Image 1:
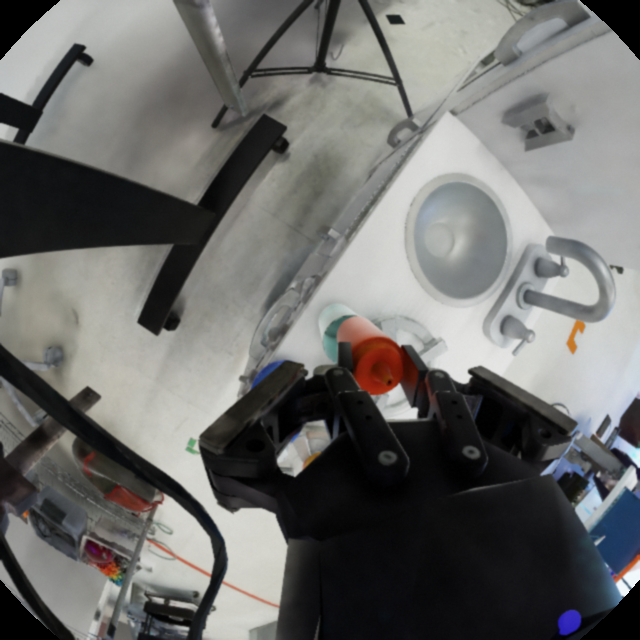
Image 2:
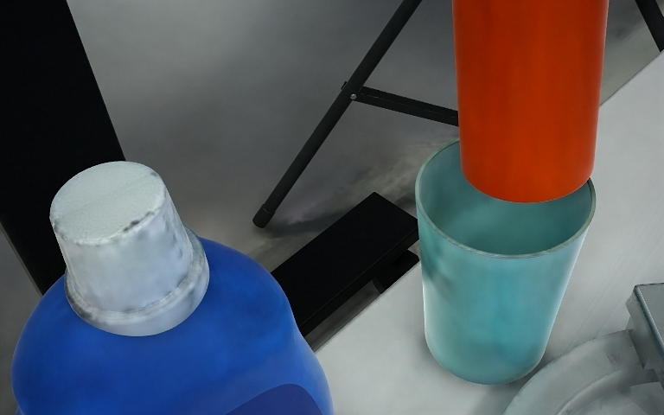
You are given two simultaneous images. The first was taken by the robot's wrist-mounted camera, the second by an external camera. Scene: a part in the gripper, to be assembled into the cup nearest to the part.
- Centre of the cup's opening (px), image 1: x=349, y=341
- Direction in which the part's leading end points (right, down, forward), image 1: [-0.02, -0.16, 0.99]
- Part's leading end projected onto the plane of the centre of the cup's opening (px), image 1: x=355, y=334
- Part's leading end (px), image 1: x=356, y=336

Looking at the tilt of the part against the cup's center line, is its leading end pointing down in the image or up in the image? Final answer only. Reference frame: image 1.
Down

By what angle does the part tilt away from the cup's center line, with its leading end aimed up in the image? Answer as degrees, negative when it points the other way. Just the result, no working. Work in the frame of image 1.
-6

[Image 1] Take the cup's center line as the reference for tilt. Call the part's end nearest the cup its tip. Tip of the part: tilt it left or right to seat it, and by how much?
Left by 6°

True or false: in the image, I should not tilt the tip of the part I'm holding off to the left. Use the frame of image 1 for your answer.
False
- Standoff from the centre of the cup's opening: 4 mm

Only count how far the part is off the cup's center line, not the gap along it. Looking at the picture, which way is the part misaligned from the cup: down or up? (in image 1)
Up

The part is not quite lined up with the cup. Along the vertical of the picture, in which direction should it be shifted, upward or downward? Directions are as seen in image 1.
Downward
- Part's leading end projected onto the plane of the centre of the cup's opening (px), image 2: x=524, y=175
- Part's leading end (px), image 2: x=526, y=163
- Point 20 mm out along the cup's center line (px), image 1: x=354, y=349
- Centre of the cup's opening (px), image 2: x=504, y=189
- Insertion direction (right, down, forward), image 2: [0.07, 0.69, 0.72]
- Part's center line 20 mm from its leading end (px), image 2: x=527, y=99
